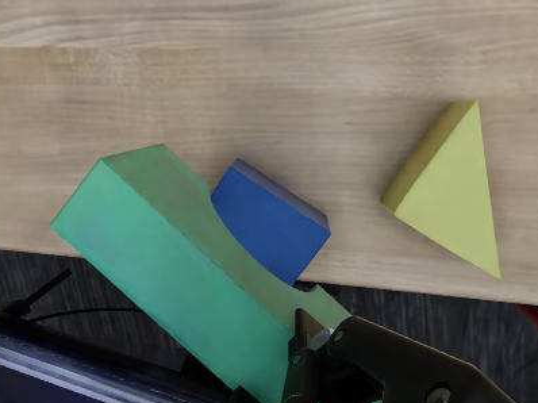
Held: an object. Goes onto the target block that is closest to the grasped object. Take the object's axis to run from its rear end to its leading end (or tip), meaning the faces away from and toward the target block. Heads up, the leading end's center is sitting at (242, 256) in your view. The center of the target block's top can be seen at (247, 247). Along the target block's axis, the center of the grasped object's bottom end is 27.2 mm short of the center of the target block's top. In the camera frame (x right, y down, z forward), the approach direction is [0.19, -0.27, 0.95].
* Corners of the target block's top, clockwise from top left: (229, 165), (333, 233), (264, 322), (170, 260)
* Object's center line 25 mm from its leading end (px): (236, 273)
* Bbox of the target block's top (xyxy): [170, 165, 333, 322]
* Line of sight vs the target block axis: 21 degrees
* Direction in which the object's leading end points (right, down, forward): [0.18, -0.25, 0.95]
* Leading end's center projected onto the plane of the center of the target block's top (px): (248, 241)
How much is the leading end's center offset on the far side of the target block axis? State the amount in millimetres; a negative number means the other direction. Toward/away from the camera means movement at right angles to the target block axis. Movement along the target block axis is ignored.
-4
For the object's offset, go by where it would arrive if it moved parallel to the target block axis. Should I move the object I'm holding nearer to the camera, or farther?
I should move it farther.
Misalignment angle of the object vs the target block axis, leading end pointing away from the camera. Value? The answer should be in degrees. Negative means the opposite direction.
1
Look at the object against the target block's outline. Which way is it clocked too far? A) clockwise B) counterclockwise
A
